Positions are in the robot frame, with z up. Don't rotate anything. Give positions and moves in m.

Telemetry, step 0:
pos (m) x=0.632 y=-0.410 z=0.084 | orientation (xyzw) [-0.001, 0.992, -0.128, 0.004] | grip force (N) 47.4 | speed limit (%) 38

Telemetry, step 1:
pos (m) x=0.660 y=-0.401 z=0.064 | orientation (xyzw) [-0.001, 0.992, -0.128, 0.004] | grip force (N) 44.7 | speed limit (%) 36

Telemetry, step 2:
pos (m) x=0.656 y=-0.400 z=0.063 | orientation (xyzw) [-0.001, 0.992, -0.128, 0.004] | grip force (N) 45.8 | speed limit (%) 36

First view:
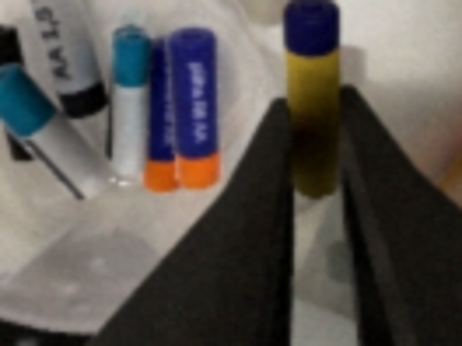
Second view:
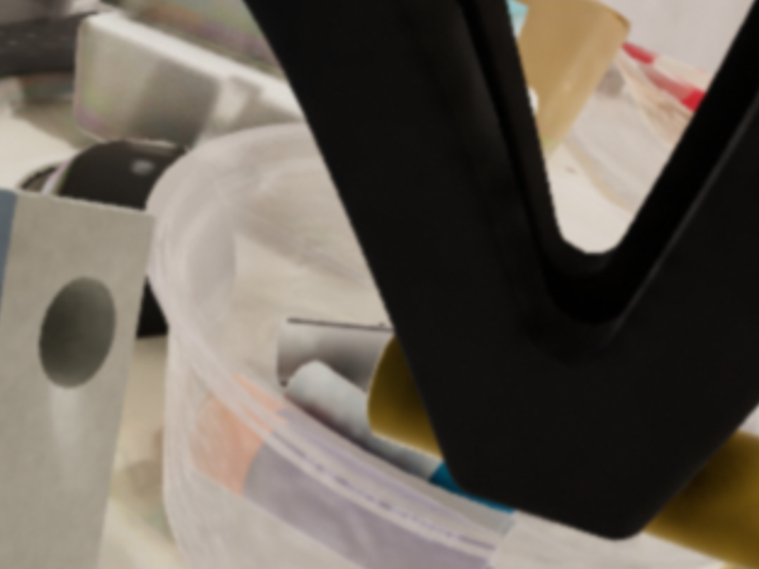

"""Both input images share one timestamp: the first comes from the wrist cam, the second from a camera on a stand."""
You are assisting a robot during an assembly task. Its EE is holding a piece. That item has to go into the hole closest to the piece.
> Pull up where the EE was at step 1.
x=0.660 y=-0.401 z=0.064
